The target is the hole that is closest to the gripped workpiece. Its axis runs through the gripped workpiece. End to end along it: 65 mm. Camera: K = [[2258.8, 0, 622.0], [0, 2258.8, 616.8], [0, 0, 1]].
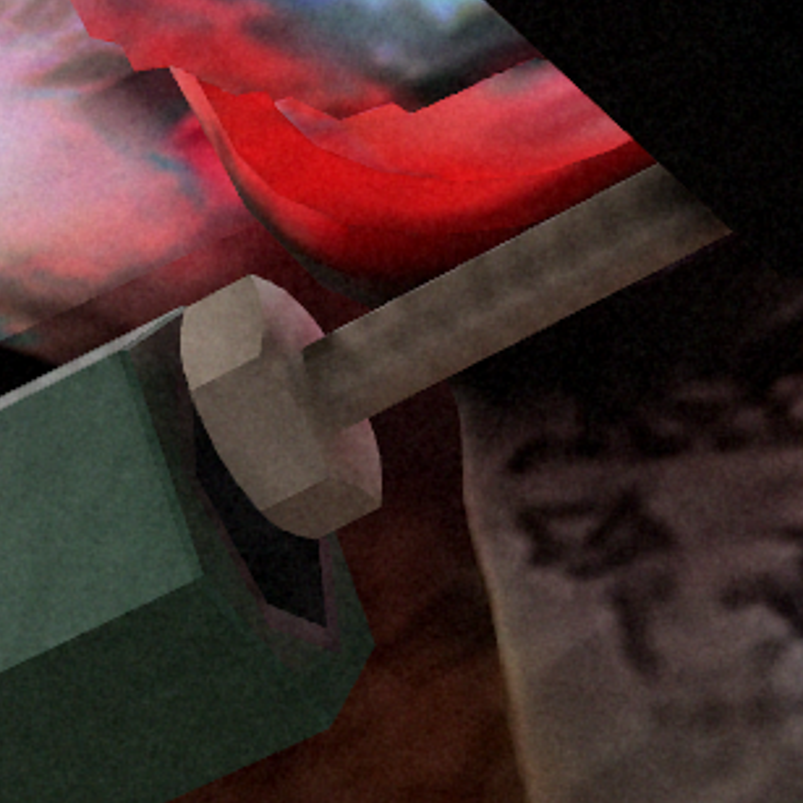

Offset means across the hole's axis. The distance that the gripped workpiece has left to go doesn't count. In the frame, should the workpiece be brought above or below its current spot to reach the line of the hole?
Below
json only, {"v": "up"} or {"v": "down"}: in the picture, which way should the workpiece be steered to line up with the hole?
{"v": "down"}
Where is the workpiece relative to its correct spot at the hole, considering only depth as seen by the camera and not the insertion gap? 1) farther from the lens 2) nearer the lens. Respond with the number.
2
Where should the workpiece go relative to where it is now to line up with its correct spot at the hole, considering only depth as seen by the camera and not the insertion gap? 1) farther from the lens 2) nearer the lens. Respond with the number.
1
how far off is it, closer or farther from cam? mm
closer, 2.2 mm
